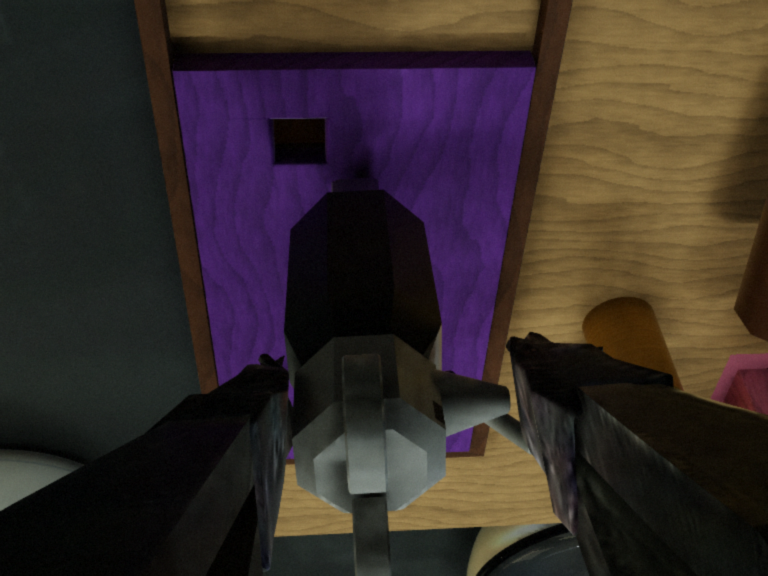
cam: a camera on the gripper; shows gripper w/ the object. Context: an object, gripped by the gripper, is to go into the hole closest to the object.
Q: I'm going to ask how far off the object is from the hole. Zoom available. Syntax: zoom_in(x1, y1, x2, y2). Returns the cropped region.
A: zoom_in(160, 90, 480, 410)
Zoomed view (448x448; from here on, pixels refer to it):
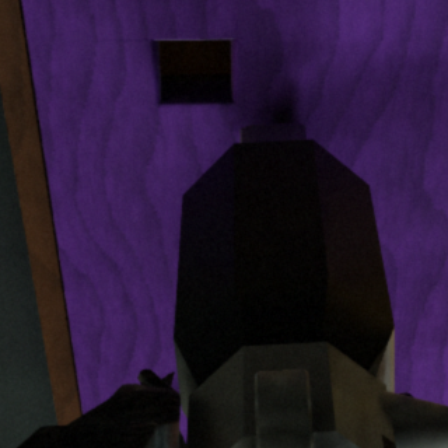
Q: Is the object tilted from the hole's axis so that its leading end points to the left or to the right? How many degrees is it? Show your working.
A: Leading end at (273, 143)
50 mm back along its center line: (284, 329)
If it were straight, that would be at (293, 389)
The difference has a component of 7.9 px to the left
At about 7.84 px/mm, that's 7.9 / 7.84 = 1.0 mm
Its back end leans asin(1.0 / 50) = 1° that way, so its leading end points to the right
Final answer: 1° right
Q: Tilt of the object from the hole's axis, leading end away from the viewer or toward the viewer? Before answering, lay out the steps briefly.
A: Leading end at (273, 143)
50 mm back along its center line: (284, 329)
If it were straight, that would be at (293, 389)
The difference has a component of 54.1 px toward the viewer
At about 5.12 px/mm, that's 54.1 / 5.12 = 10.6 mm
Its back end leans asin(10.6 / 50) = 12° that way, so its leading end points away from the viewer
Final answer: Away
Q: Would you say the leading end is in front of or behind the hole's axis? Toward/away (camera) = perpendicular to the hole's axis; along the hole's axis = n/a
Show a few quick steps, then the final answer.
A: Leading end at (273, 143), hole at (195, 73)
Gap along the axis ≈ 3.3 mm
Pushed straight in, it lands at (272, 129)
Its miss has a component of 59.2 px away from the viewer
Scale that way ≈ 5.12 px/mm
Offset = 59.2 / 5.12 = 11.6 mm
Final answer: Behind
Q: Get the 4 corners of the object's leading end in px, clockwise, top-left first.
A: (246, 121), (298, 118), (300, 164), (249, 167)
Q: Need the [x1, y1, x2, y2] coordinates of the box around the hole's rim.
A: [154, 41, 233, 105]
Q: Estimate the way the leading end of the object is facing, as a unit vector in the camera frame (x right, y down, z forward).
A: [-0.05, -0.55, 0.83]
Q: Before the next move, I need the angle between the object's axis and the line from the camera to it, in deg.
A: 28
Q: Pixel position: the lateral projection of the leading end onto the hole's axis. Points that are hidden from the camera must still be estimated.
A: (195, 87)
